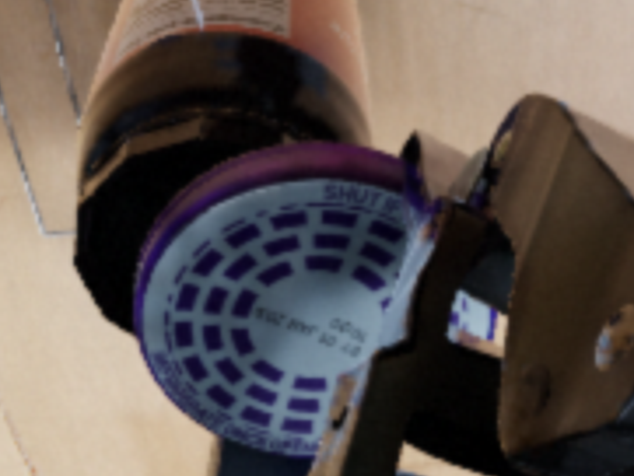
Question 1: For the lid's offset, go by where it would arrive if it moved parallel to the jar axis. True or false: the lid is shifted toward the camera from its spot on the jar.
True

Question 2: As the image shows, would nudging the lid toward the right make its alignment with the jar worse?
Yes

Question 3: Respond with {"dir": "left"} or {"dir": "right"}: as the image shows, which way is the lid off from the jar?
{"dir": "right"}

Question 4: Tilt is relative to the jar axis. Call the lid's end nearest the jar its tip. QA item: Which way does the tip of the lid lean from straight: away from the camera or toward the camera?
The tip leans 6° away from the camera.

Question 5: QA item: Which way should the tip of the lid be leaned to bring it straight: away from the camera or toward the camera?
The tip should be leaned 6° toward the camera.

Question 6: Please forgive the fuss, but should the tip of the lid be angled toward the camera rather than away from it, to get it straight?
Yes
